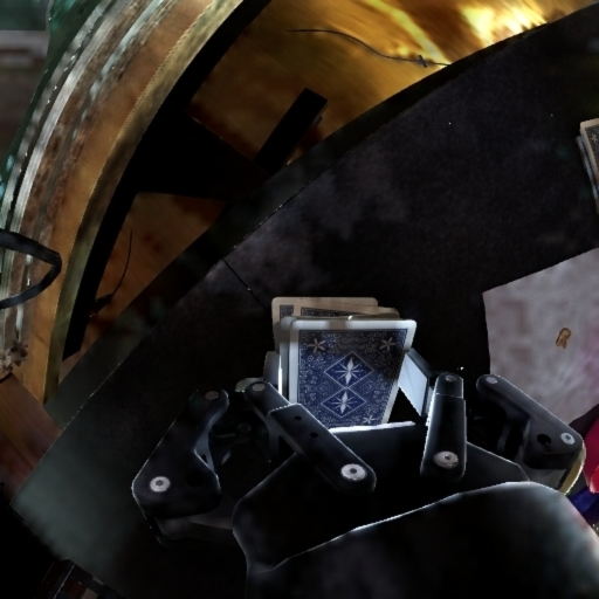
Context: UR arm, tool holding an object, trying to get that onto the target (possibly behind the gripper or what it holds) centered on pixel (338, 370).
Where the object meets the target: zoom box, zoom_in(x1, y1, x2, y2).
zoom_in(240, 190, 500, 450)
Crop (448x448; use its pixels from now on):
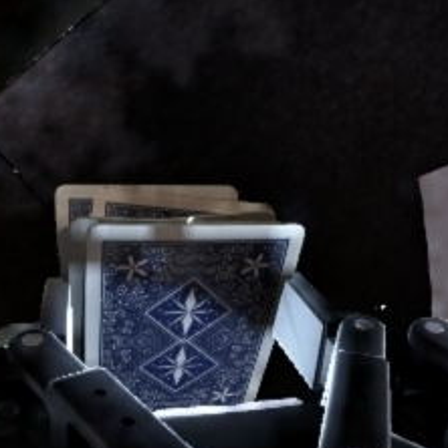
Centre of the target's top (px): (170, 310)
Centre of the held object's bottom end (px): (169, 330)
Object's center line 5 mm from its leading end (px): (170, 341)
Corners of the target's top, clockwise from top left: (93, 186), (276, 204), (230, 408), (76, 395)
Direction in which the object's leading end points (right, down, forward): [-0.02, -0.48, 0.88]
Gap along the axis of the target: 21.7 mm
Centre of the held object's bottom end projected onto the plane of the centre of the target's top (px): (166, 300)
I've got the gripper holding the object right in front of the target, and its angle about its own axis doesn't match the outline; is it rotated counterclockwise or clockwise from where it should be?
It's rotated 5° counterclockwise from where it should be.
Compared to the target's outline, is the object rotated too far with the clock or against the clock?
against
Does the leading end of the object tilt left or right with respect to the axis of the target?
Left
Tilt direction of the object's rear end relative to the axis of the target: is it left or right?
Right
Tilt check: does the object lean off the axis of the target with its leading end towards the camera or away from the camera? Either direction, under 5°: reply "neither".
Towards
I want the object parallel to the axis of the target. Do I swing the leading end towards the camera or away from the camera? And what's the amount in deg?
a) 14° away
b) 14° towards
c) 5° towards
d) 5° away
a
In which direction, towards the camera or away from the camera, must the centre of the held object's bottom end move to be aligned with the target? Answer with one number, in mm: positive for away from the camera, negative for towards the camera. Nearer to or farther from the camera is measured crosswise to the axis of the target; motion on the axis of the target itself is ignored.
+4.4
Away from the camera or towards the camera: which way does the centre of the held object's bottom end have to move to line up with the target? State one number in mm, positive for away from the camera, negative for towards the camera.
+4.4
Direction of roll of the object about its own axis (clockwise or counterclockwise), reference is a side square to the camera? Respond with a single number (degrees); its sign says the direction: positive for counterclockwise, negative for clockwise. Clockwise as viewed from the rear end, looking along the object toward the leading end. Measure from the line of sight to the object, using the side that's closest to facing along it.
-11
